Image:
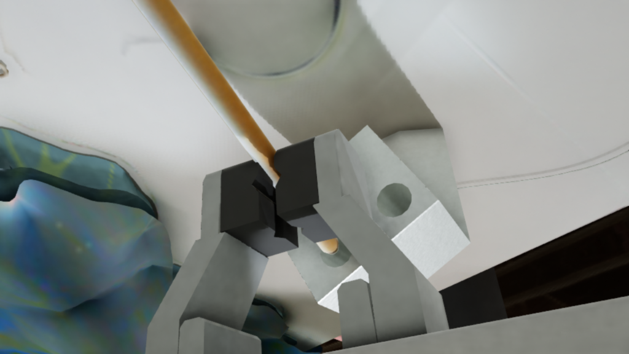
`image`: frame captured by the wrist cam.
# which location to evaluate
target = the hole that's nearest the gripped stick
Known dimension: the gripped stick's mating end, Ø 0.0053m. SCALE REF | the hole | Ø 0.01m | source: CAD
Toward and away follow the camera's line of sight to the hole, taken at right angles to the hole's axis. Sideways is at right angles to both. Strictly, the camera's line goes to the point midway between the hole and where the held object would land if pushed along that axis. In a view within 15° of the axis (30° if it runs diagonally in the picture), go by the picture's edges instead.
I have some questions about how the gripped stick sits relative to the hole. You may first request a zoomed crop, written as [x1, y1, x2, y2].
[310, 190, 410, 290]
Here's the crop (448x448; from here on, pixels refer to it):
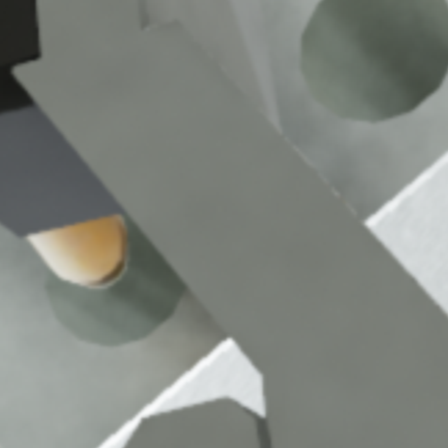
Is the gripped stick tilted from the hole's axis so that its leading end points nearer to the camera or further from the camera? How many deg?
8° nearer
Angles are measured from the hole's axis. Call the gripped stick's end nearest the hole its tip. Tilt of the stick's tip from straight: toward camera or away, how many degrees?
Toward, 8°
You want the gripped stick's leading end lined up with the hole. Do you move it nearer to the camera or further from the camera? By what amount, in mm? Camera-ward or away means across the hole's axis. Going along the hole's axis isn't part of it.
0 mm
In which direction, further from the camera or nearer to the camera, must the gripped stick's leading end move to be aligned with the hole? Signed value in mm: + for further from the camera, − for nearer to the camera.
0
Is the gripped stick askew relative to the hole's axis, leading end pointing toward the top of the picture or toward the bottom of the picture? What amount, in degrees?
14° down
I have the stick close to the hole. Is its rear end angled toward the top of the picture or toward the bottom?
Top
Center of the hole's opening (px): (117, 266)
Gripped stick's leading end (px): (103, 266)
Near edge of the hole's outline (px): (177, 306)
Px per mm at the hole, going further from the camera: 14.1
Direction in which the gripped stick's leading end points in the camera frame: [0.42, 0.64, 0.64]
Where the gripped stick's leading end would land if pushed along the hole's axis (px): (117, 275)
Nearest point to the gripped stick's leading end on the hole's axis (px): (103, 257)
